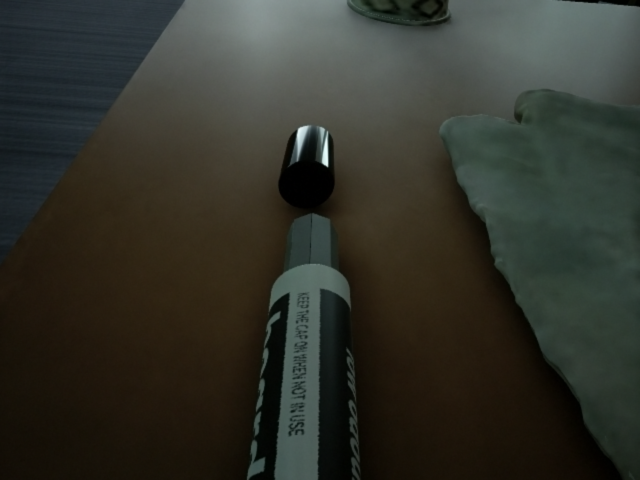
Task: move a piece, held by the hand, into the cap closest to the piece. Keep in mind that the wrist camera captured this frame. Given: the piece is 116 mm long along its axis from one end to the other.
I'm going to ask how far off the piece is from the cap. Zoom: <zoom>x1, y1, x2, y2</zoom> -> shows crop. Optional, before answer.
<zoom>170, 90, 430, 350</zoom>
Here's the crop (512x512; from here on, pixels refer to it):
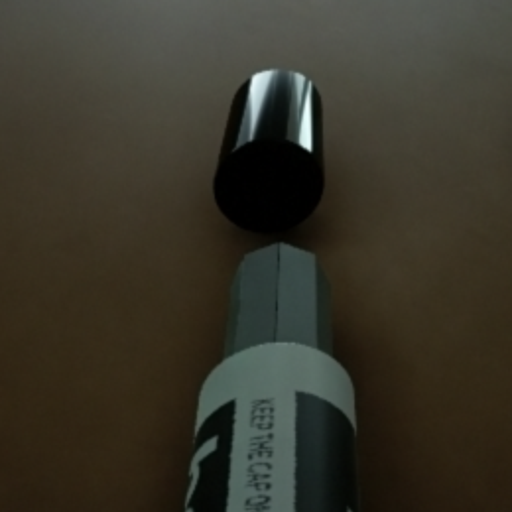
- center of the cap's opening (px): [268, 188]
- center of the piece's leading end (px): [280, 284]
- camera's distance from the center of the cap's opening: 15.0 cm
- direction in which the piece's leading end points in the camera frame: [0.01, -0.57, 0.82]
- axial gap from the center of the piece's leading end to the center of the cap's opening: 21.0 mm
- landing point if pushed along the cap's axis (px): [287, 199]
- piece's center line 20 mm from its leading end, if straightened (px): [273, 386]

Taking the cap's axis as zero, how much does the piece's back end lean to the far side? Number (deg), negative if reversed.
-5

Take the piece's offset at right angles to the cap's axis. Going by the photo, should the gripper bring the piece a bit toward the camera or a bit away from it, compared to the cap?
A bit toward the camera, 1.7 mm.

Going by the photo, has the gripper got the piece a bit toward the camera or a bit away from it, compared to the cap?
A bit away from the camera, 1.7 mm.
